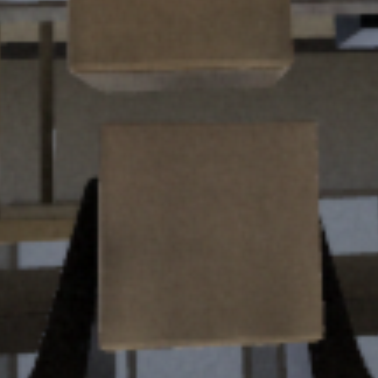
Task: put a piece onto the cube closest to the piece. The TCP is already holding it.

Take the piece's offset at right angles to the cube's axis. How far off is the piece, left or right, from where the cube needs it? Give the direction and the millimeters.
2 mm right
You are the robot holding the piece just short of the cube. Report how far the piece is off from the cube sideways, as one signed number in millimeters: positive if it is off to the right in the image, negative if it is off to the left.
+2 mm
